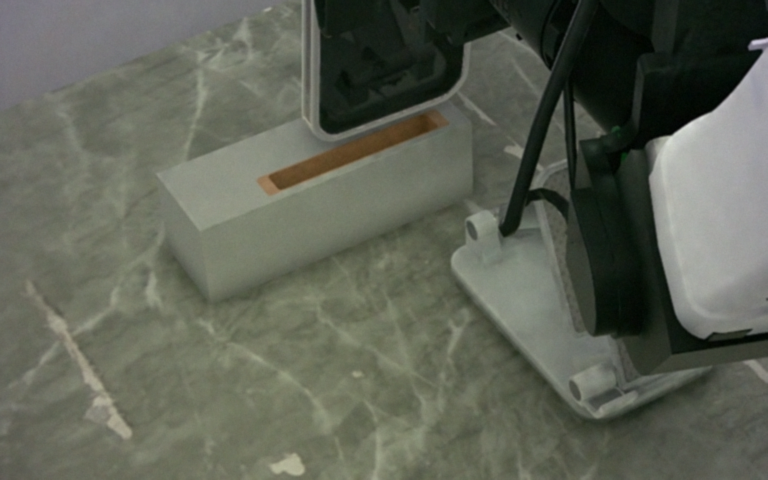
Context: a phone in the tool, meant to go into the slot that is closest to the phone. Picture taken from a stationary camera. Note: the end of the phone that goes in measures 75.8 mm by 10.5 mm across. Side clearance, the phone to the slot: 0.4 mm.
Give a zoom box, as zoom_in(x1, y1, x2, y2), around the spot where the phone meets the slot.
zoom_in(200, 0, 580, 380)
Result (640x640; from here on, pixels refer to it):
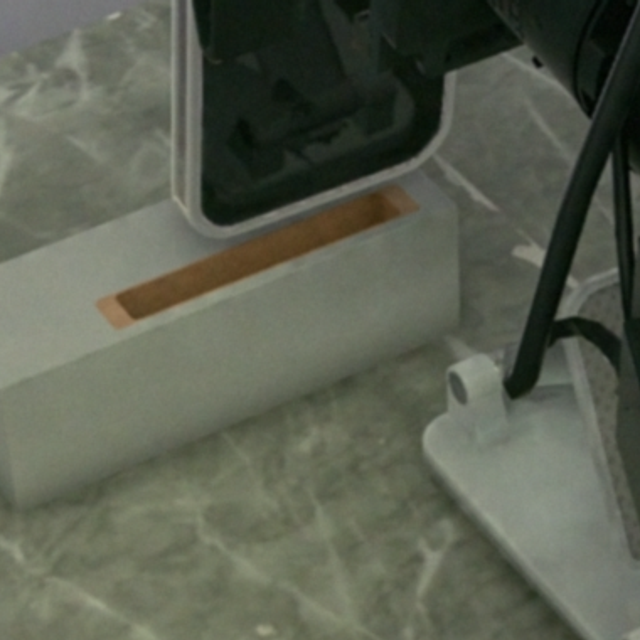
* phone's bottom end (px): x=311, y=193
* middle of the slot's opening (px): x=259, y=254
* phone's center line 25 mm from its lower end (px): x=315, y=118
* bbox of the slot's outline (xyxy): [112, 191, 402, 321]
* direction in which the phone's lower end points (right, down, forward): [-0.04, 0.69, 0.72]
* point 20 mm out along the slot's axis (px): x=255, y=192
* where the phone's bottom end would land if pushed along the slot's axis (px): x=312, y=218
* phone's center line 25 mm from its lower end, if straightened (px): x=307, y=113
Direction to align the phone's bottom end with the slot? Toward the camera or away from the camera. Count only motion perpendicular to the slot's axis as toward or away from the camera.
toward
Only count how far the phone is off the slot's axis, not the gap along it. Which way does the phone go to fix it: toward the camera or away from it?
Toward the camera, 13.2 mm.
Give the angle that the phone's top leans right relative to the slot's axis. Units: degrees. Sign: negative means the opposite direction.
+4
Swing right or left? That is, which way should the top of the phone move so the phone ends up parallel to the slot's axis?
left
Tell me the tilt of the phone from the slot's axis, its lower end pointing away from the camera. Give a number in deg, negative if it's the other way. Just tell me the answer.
+4
